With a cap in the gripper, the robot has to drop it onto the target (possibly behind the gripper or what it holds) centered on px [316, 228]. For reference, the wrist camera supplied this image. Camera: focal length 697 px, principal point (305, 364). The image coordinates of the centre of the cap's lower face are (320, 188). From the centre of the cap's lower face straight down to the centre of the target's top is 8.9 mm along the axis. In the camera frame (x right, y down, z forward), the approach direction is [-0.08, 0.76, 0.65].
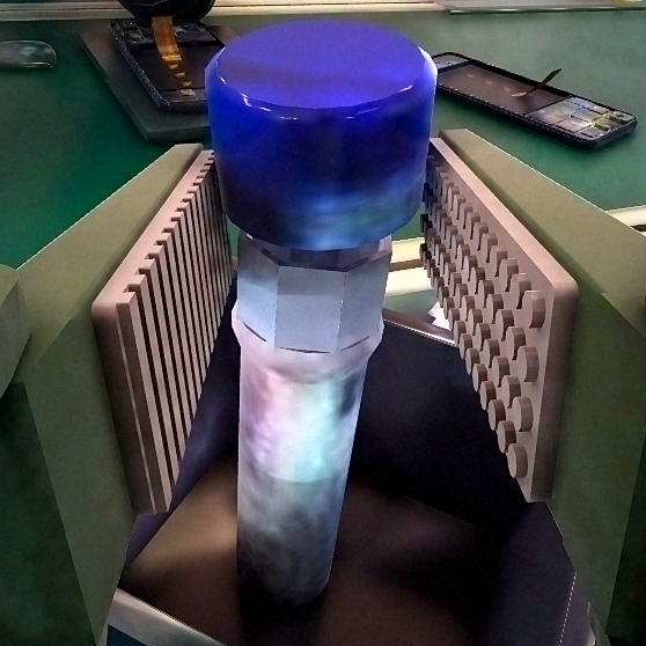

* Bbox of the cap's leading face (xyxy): [219, 137, 422, 250]
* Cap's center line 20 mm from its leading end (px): (320, 70)
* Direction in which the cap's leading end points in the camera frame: [0.02, 0.69, 0.73]
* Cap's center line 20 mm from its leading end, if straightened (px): (333, 65)
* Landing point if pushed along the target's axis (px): (316, 234)
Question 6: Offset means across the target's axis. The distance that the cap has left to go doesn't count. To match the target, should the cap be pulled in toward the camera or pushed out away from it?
Pushed out
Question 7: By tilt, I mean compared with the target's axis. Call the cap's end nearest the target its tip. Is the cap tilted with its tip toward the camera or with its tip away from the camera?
It's tilted 6.2° with its tip away from the camera.
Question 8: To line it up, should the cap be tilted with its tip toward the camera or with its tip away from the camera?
Tilt it 6.2° with its tip toward the camera.
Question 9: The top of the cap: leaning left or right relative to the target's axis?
Left
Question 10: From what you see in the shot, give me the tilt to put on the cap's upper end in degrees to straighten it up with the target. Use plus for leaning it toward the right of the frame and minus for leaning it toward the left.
5.2°
